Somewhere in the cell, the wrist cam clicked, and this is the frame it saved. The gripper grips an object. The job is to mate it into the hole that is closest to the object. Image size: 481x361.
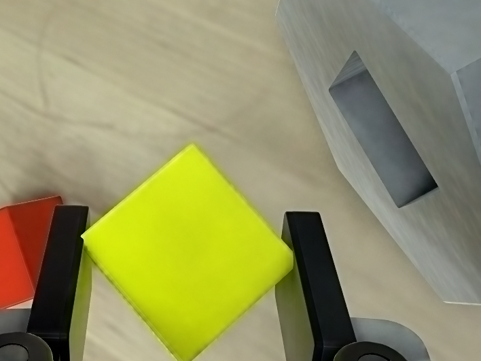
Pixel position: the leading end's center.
[238, 213]
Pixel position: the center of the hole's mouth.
[378, 135]
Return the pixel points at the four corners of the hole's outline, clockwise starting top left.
[355, 48], [441, 191], [398, 208], [327, 90]
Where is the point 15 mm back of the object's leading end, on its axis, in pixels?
[183, 261]
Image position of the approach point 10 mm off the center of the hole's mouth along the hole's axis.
[335, 158]
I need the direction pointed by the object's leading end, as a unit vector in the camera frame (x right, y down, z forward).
[0.75, -0.63, 0.19]
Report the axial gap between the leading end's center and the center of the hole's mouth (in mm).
33
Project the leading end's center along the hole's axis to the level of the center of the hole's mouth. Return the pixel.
[376, 138]
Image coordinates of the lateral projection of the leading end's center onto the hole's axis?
[238, 211]
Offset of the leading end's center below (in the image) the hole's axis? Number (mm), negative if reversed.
0
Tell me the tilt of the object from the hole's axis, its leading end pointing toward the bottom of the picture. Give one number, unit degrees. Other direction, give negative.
-12
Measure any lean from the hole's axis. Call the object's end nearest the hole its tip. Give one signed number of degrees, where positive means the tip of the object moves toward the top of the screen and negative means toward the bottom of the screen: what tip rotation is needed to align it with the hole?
-12
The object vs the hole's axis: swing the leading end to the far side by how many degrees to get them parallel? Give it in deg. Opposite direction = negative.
-6
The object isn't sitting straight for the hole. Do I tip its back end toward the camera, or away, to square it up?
Away
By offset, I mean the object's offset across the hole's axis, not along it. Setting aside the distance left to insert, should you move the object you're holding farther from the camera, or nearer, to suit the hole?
Nearer
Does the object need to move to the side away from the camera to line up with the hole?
No
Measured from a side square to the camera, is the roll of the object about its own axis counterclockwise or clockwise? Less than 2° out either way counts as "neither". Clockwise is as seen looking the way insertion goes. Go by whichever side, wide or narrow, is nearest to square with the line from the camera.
Counterclockwise
